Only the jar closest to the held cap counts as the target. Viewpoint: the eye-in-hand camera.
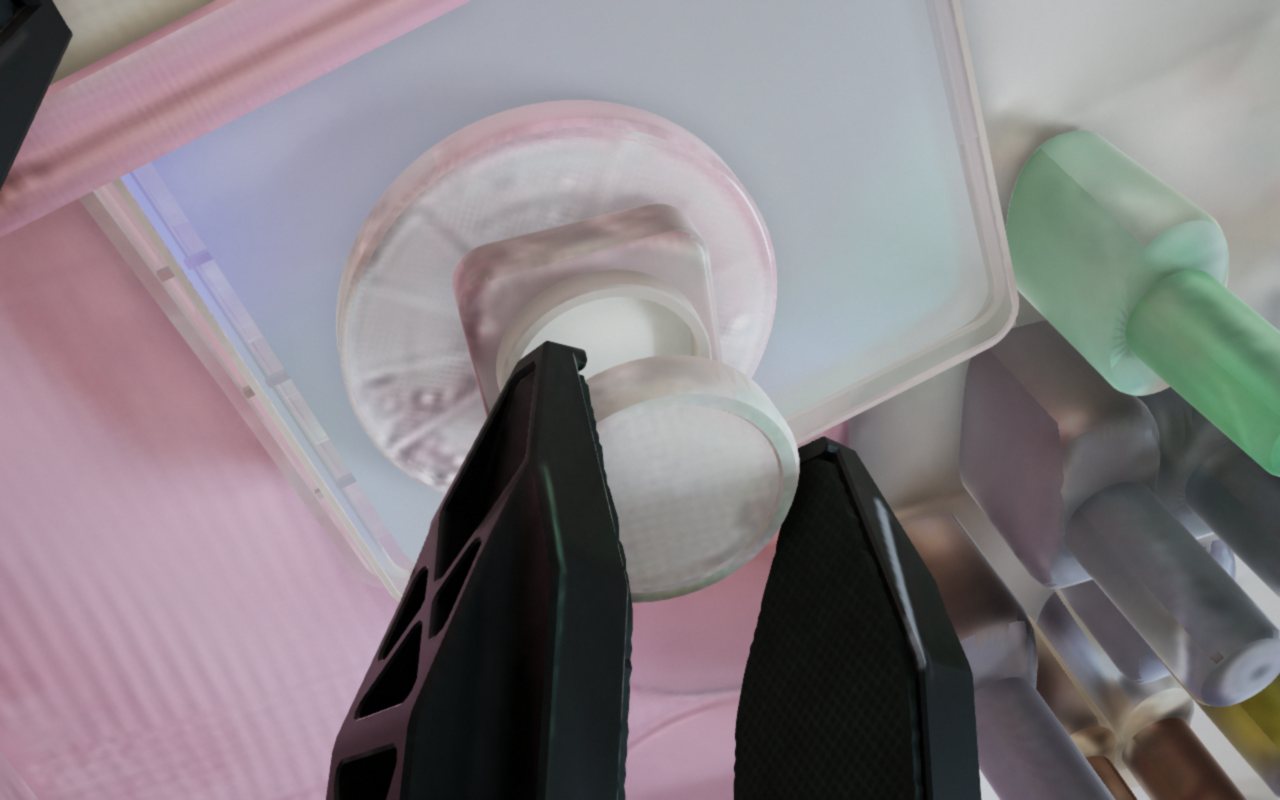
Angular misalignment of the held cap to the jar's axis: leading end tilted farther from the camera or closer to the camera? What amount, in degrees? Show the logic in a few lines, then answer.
If it were straight, the held cap would be seen about 42° from end-on
It's seen about 41° from end-on
Its back end leans 42 - 41 = 1° closer to the camera, so its leading end points farther from the camera
So: Farther, 1°

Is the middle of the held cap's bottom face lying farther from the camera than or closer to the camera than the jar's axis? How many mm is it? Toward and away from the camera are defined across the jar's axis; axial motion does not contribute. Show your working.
Leading end at [650, 468], jar at [610, 375]
Gap along the axis ≈ 15.8 mm
Pushed straight on, it lands at [613, 388]
Its miss has a component of 13.5 px farther from the camera
Scale that way ≈ 6.51 px/mm
Offset = 13.5 / 6.51 = 2.1 mm
So: Farther, 2.1 mm
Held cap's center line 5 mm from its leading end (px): [663, 495]
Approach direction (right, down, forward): [-0.28, -0.57, 0.77]
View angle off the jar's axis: 38°
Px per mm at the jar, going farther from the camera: 6.6
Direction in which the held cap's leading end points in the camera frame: [-0.28, -0.55, 0.79]
